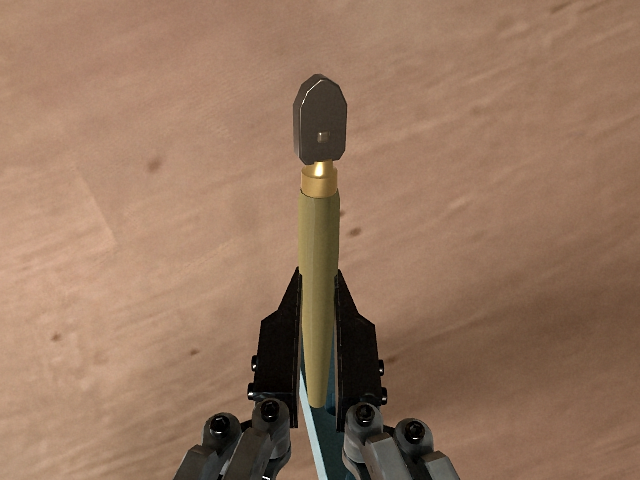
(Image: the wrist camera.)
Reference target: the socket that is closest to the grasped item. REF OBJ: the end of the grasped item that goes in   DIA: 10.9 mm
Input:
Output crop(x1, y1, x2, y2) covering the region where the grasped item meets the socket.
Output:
crop(250, 330, 370, 450)
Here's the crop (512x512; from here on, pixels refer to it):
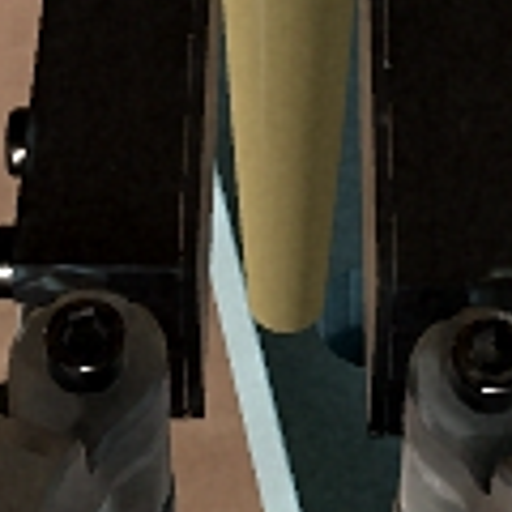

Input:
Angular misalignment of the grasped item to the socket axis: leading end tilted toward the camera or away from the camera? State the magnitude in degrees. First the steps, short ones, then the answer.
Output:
Leading end at (286, 299)
30 mm back along its center line: (288, 117)
If it were straight, that would be at (283, 133)
The difference has a component of 16.5 px away from the camera
At about 8.04 px/mm, that's 16.5 / 8.04 = 2.1 mm
Its rear end leans asin(2.1 / 30) = 4° that way, so its leading end points toward the camera
So: Toward, 4°

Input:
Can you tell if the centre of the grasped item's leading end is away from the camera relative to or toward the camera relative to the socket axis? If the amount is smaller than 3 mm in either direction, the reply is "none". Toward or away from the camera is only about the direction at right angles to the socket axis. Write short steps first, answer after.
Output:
Leading end at (286, 299), socket at (372, 315)
Gap along the axis ≈ 6.1 mm
Pushed straight in, it lands at (286, 329)
Its miss has a component of 15.2 px toward the camera
Scale that way ≈ 7.92 px/mm
Offset = 15.2 / 7.92 = 1.9 mm
So: none

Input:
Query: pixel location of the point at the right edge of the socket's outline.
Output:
(429, 316)

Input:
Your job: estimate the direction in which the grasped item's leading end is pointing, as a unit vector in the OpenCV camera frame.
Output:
[-0.01, 0.82, 0.57]

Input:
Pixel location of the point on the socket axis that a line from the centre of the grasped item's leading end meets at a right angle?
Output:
(373, 285)
